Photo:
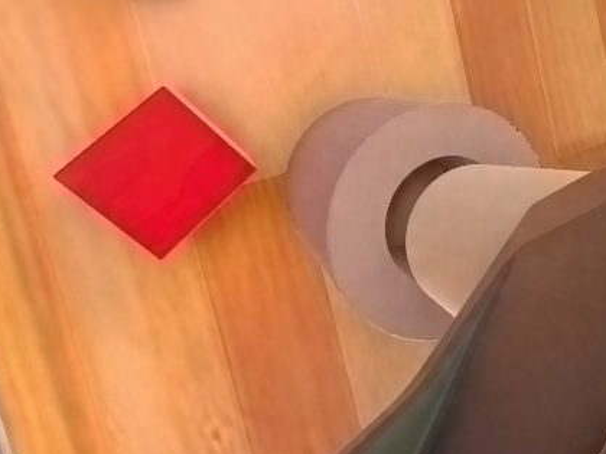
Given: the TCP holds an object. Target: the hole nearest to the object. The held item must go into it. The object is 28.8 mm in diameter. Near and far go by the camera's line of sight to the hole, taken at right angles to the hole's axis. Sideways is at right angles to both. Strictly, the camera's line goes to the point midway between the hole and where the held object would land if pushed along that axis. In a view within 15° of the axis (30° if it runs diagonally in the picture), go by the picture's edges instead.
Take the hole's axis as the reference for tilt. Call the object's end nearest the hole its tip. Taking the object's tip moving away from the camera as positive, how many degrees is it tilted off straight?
7°
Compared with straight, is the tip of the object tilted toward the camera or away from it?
The tip is tilted 7° away from the camera.
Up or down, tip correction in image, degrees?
Up 2°
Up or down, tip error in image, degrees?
Down 2°
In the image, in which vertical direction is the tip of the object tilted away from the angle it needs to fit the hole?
Down
